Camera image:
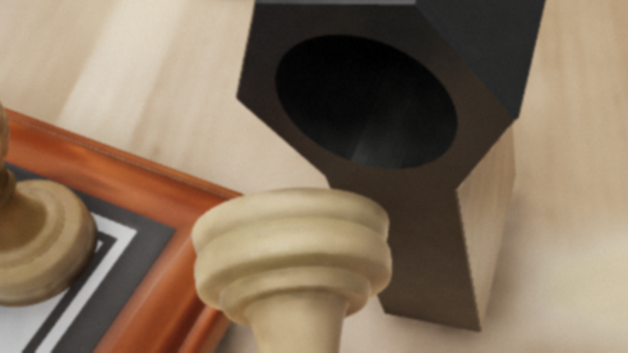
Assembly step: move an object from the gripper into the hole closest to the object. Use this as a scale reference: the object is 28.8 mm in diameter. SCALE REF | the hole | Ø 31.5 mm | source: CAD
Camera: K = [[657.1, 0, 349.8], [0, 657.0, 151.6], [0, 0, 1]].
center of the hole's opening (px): (363, 108)
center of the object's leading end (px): (291, 229)
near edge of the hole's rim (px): (391, 46)
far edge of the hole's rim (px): (341, 157)
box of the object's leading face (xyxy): [192, 184, 387, 264]
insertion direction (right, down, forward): [0.31, -0.76, 0.57]
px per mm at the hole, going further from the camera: 3.8
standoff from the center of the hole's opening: 24.2 mm
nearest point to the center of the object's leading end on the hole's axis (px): (313, 228)
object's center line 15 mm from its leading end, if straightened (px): (251, 320)
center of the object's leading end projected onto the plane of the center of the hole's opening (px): (343, 111)

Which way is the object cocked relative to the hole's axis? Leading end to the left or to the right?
left

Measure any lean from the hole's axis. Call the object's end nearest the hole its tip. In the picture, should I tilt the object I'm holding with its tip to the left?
No

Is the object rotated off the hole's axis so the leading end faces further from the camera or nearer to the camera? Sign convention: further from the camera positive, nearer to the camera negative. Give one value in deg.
-1

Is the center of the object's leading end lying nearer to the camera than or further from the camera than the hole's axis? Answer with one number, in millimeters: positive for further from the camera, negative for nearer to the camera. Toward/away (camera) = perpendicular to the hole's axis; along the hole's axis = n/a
+2.9

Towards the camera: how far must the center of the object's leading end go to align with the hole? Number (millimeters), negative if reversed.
+2.9
